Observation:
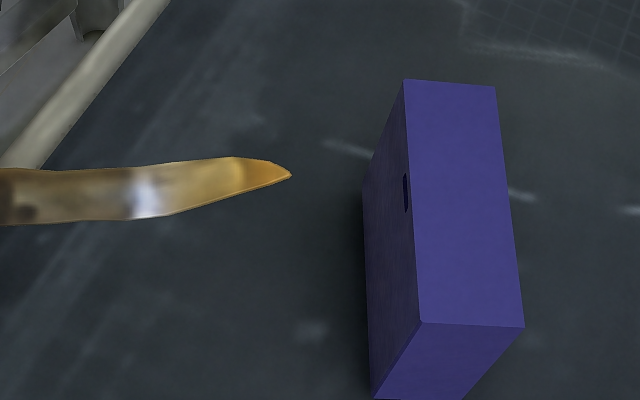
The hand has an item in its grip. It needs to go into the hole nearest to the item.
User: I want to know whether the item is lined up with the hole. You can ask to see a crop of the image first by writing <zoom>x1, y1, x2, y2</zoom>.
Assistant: <zoom>150, 40, 480, 370</zoom>
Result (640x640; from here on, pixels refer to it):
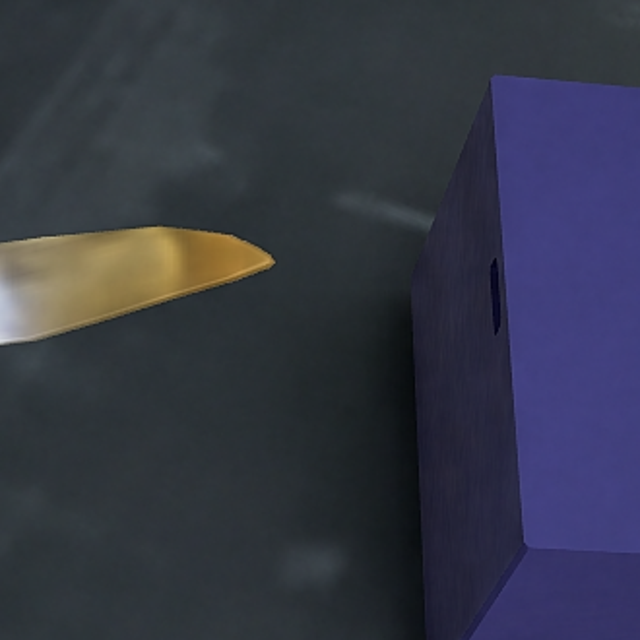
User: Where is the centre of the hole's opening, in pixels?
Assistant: [495, 295]
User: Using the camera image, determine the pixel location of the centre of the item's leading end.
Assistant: [275, 258]
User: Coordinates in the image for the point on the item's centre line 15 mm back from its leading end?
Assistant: [142, 267]
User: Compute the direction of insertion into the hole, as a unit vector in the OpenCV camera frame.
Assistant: [0.99, 0.07, 0.16]
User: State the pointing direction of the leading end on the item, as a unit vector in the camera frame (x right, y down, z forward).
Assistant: [1.00, -0.07, 0.04]
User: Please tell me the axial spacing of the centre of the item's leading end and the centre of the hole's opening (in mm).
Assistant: 28
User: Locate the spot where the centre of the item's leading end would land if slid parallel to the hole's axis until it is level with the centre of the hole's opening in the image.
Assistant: [514, 276]
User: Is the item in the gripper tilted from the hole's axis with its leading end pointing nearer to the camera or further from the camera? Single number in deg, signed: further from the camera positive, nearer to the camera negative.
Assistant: -7
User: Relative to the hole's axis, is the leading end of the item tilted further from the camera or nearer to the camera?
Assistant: nearer
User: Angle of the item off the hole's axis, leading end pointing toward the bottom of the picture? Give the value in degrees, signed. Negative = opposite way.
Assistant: -8
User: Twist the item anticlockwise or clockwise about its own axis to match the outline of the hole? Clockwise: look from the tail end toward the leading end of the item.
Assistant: anticlockwise
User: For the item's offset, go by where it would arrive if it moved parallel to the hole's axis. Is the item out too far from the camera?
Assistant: No
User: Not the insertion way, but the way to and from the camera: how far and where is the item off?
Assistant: 8 mm too close to the camera
